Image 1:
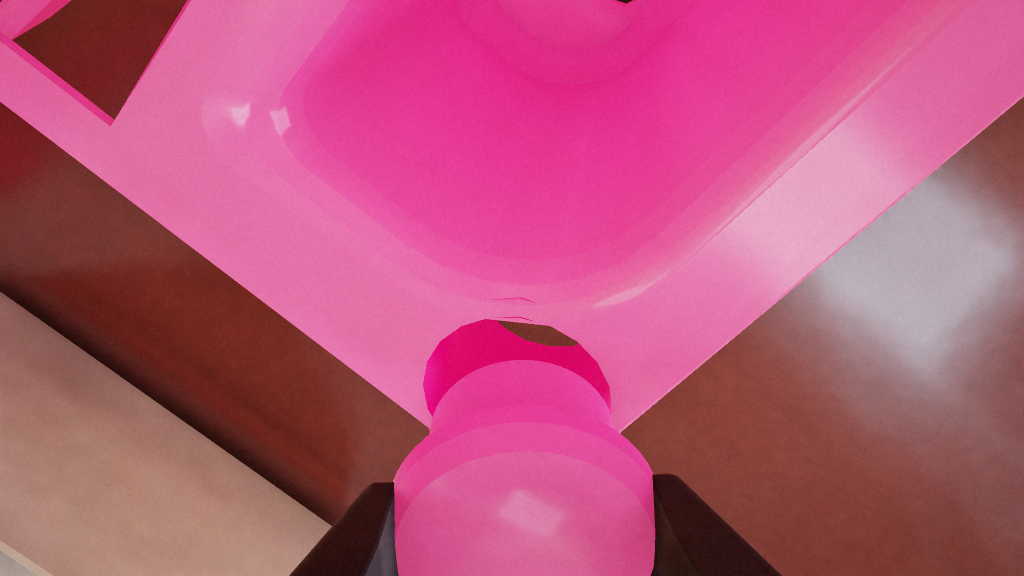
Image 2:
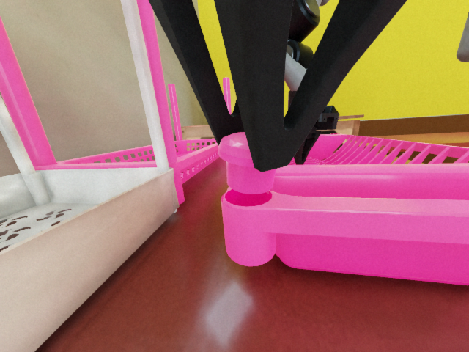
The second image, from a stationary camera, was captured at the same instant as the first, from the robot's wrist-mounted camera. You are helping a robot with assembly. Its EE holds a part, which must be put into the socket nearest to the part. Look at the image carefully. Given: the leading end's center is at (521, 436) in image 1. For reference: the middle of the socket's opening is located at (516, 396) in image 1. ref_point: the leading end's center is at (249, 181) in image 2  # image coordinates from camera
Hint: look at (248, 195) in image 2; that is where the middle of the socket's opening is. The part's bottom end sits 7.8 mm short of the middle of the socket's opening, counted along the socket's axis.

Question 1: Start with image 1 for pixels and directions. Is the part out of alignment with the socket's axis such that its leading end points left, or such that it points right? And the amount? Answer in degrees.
10.6 degrees left
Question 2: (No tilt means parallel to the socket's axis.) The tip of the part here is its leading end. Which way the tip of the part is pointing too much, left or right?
It points too much to the left.
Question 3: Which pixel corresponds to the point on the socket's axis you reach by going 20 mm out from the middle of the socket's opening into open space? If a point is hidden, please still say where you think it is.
(484, 499)
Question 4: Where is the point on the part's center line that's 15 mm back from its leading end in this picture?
(524, 522)
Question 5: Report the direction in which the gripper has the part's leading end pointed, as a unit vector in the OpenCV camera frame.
[-0.01, -0.49, 0.87]
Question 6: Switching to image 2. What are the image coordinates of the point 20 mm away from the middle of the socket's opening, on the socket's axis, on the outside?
(246, 156)
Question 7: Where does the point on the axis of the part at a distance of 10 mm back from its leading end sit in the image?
(251, 162)
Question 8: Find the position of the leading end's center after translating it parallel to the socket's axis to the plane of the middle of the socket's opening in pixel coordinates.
(250, 196)
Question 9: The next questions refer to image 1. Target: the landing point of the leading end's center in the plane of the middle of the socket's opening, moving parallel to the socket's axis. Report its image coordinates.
(532, 399)
